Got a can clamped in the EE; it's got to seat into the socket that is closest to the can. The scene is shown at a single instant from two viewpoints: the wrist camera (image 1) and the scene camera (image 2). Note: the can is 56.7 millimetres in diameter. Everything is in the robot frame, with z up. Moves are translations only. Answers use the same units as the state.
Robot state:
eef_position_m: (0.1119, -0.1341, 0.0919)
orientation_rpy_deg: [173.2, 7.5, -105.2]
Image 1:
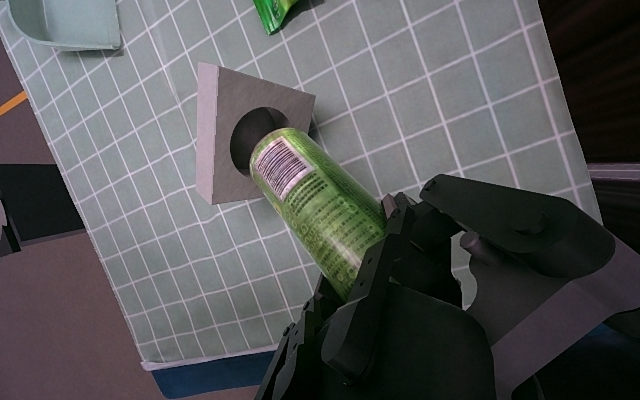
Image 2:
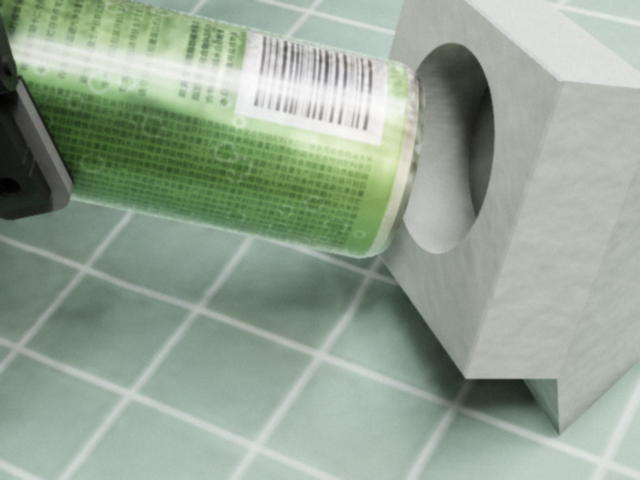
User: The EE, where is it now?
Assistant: (0.1119, -0.1341, 0.0919)
